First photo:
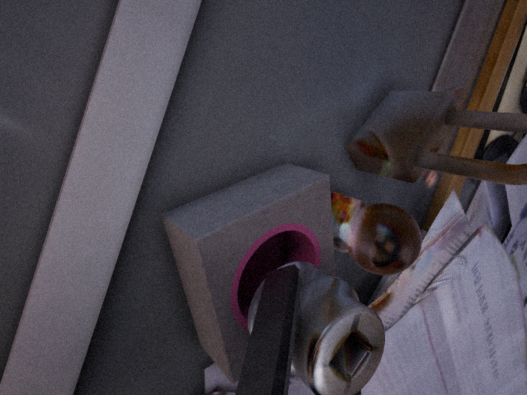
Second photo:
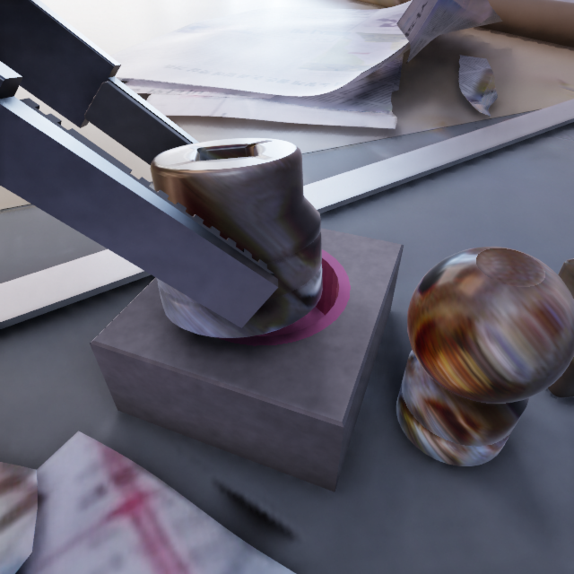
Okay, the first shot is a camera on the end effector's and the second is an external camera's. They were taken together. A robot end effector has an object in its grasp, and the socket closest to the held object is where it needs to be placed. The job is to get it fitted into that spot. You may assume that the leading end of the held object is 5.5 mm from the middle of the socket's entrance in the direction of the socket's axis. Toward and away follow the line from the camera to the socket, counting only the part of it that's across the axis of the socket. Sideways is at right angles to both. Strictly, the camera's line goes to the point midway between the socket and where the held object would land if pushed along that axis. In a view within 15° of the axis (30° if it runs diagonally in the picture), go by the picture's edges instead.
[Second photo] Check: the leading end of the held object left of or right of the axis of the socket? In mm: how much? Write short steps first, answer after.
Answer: Leading end at (243, 293), socket at (265, 283)
Gap along the axis ≈ 5.5 mm
Pushed straight in, it lands at (245, 308)
Its miss has a component of 21.6 px left
Scale that way ≈ 3.44 px/mm
Offset = 21.6 / 3.44 = 6.3 mm
Answer: left, 6.3 mm
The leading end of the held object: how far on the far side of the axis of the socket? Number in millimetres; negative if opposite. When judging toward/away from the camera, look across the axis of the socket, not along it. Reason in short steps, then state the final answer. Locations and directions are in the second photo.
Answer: The second photo: leading end at (243, 293), socket at (265, 283)
The first photo: leading end at (290, 307), socket at (280, 278)
Let g be the gap along the axis, d the offset away from the second photo's camera, and s the offset to the right in the second photo
s ≈ -6.3 mm
In the second photo it looks -2.7 mm out along the axis: 0.78 g + 0.63 d + 0.02 s = -2.7
In the first photo it looks 10.5 mm out along the axis: 0.77 g - 0.63 d + 0.1 s = 10.5
Solving: g = 5.5 mm, d = -10.9 mm
Answer: -10.9
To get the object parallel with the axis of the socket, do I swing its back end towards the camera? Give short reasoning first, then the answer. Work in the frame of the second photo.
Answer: Leading end at (243, 293)
30 mm back along its center line: (230, 185)
If it were straight, that would be at (235, 194)
The difference has a component of 10.9 px away from the camera
At about 1.97 px/mm, that's 10.9 / 1.97 = 5.5 mm
Its back end leans asin(5.5 / 30) = 11° that way, so its leading end points towards the camera
Answer: yes
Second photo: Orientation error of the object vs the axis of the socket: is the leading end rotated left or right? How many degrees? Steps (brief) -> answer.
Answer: Leading end at (243, 293)
30 mm back along its center line: (230, 185)
If it were straight, that would be at (235, 194)
The difference has a component of 5.0 px left
At about 4.28 px/mm, that's 5.0 / 4.28 = 1.2 mm
Its back end leans asin(1.2 / 30) = 2° that way, so its leading end points right
Answer: right, 2°
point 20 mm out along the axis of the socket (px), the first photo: (312, 300)
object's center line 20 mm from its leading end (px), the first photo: (318, 330)
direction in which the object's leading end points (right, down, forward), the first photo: [-0.48, -0.16, 0.86]
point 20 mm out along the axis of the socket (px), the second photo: (262, 226)
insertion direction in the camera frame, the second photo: [0.00, 0.77, 0.64]
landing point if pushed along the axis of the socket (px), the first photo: (282, 301)
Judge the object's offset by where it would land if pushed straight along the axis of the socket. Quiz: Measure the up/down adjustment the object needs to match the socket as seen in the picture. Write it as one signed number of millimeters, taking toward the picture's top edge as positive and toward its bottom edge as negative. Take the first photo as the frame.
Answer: +7.6 mm
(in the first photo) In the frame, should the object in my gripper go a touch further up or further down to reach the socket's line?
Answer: up
